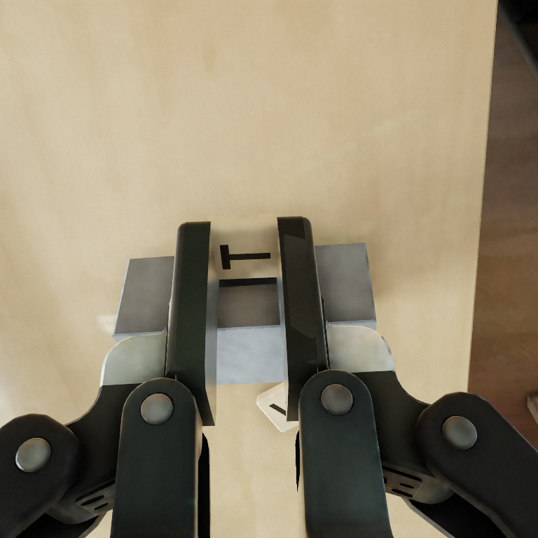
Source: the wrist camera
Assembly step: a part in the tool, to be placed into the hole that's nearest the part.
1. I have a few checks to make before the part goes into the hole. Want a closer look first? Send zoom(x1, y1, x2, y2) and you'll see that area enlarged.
zoom(200, 180, 360, 340)
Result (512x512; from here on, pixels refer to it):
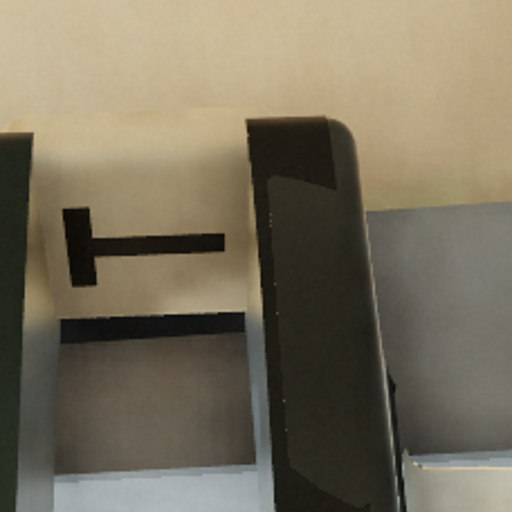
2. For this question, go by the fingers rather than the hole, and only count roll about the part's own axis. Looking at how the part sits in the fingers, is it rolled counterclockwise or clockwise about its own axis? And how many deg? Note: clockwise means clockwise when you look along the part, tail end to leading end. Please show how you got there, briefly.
Across its leading end, its midline runs from (27, 303) to (272, 293)
Square in the fingers, that would run from (27, 303) to (272, 293)
So it's rolled about 0°
Answer: 0°
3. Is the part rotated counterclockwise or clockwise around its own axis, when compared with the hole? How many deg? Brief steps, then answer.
Across its leading end, its midline runs from (27, 303) to (272, 293)
Matched to the hole, that would run from (28, 298) to (272, 298)
So it's rolled about 3° counterclockwise
Answer: Counterclockwise, 3°
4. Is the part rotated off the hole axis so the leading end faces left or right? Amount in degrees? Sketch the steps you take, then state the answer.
Leading end at (150, 298)
10 mm back along its center line: (145, 215)
If it were straight, that would be at (129, 217)
The difference has a component of 16.2 px right
At about 14.0 px/mm, that's 16.2 / 14.0 = 1.2 mm
Its tail end leans asin(1.2 / 10) = 7° that way, so its leading end points left
Answer: Left, 7°
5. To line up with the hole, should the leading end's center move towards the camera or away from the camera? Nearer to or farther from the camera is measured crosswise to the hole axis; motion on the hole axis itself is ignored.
Away
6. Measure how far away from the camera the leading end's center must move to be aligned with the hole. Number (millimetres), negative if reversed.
4.7
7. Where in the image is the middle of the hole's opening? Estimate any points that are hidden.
(151, 303)
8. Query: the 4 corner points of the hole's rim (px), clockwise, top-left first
(23, 277), (283, 259), (284, 330), (17, 347)
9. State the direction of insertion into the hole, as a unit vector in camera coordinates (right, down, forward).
[0.12, 0.59, 0.80]
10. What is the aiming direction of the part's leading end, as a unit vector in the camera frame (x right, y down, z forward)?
[0.00, 0.60, 0.80]
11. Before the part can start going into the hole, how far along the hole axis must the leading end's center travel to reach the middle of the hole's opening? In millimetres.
6.9 mm
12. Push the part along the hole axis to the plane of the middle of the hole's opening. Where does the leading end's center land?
(163, 348)
